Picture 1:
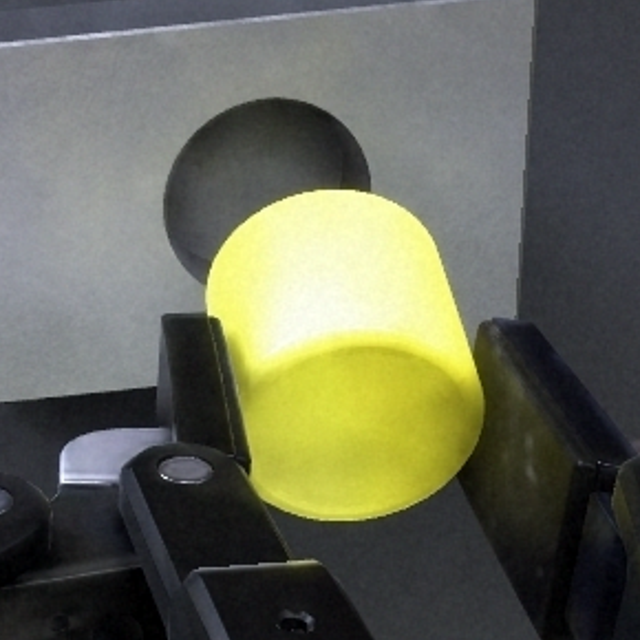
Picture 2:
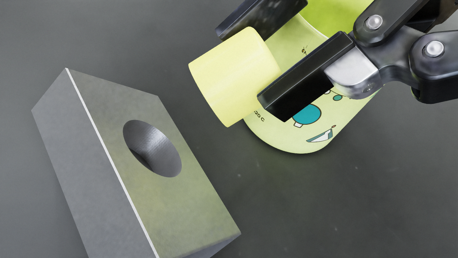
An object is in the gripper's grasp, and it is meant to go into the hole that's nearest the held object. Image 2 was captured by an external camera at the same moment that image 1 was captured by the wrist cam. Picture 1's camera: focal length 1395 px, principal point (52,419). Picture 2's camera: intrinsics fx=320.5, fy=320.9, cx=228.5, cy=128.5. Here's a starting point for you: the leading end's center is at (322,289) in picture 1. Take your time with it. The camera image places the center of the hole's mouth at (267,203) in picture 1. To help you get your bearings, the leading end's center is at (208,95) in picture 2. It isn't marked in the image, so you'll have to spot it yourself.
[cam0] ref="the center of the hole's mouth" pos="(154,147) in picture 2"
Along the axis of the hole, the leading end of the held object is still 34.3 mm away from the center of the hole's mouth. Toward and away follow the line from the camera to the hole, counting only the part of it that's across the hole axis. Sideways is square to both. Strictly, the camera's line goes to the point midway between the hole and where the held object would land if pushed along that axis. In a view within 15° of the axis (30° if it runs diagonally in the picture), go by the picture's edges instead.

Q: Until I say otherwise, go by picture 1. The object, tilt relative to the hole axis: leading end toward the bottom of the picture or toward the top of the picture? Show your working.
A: Leading end at (322,289)
20 mm back along its center line: (343,384)
If it were straight, that would be at (361,347)
The difference has a component of 38.8 px toward the bottom of the picture
At about 7.66 px/mm, that's 38.8 / 7.66 = 5.1 mm
Its rear end leans asin(5.1 / 20) = 15° that way, so its leading end points toward the top of the picture
Final answer: Up

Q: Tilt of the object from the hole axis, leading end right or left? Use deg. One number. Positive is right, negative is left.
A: +5

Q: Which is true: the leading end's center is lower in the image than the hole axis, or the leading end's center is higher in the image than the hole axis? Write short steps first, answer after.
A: Leading end at (322,289), hole at (267,203)
Gap along the axis ≈ 34.3 mm
Pushed straight in, it lands at (270,213)
Its miss has a component of 10.2 px toward the bottom of the picture
Scale that way ≈ 6.29 px/mm
Offset = 10.2 / 6.29 = 1.6 mm
Final answer: Lower
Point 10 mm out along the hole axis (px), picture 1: (280,222)
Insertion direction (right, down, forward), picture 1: [-0.06, -0.43, 0.90]
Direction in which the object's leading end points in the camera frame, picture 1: [0.02, -0.64, 0.76]
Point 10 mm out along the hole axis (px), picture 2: (168,133)
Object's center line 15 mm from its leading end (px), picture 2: (239,76)
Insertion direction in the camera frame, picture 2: [-0.71, 0.64, 0.30]
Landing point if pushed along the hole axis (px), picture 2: (156,147)
